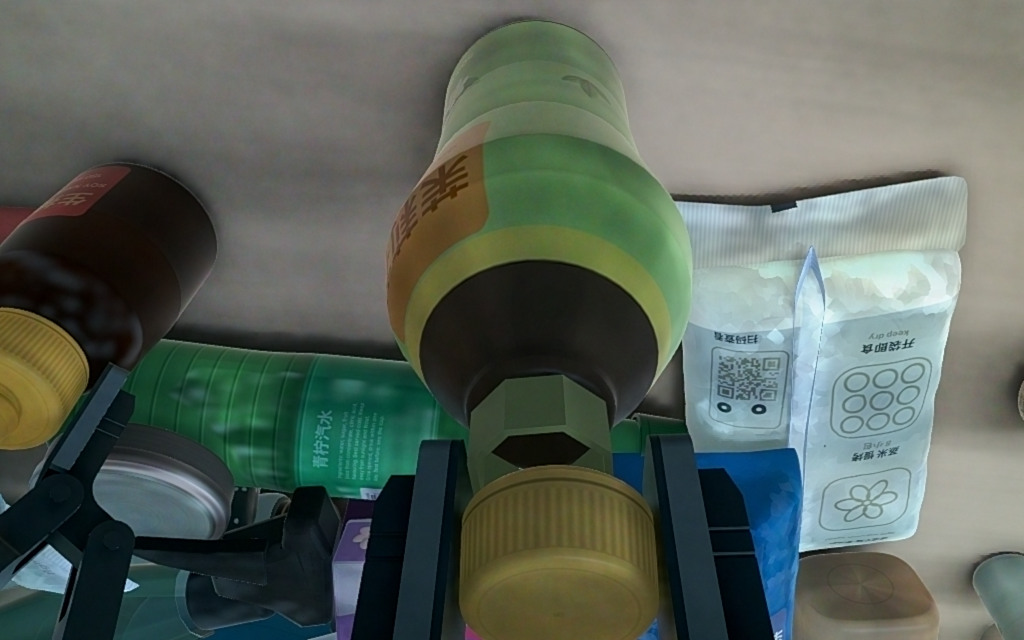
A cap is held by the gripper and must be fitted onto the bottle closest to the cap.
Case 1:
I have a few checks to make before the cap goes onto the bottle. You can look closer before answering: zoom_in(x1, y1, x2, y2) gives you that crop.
zoom_in(360, 290, 710, 640)
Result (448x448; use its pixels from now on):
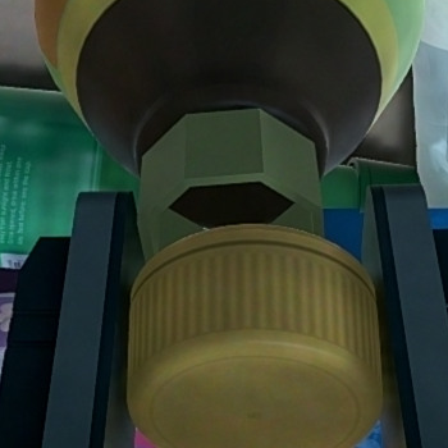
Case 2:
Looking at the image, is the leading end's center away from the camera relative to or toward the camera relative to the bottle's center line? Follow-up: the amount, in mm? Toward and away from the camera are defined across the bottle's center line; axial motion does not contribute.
away, 3.1 mm
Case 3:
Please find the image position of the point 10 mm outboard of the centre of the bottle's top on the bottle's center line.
(235, 301)
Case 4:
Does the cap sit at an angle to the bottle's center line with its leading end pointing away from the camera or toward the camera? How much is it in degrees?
toward, 4°
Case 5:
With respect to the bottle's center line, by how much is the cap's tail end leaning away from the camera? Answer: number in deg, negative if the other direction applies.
4
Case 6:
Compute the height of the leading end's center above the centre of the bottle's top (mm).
7.0 mm
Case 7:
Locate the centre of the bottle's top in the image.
(233, 242)
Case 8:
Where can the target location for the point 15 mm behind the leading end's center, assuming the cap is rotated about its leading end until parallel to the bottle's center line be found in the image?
(257, 399)
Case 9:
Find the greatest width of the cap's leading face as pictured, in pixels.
244 px
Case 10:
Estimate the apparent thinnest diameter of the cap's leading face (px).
148 px
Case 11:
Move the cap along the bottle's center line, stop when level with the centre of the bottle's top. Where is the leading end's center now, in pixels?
(250, 258)
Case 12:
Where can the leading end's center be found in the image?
(252, 299)
